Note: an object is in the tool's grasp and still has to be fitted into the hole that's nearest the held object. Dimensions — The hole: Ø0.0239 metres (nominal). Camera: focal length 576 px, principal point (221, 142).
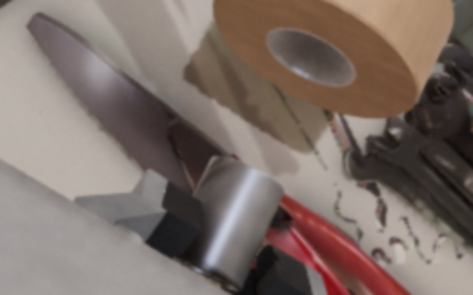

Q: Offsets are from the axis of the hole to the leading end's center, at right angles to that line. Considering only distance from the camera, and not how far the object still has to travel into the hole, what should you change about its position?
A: Move it closer to the camera
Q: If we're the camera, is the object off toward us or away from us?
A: away from us
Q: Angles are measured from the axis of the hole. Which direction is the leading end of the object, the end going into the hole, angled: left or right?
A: left
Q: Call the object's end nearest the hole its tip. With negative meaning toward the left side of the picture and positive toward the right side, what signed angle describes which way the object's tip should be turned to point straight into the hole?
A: +3°
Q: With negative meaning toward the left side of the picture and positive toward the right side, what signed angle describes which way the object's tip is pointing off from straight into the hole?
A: -3°
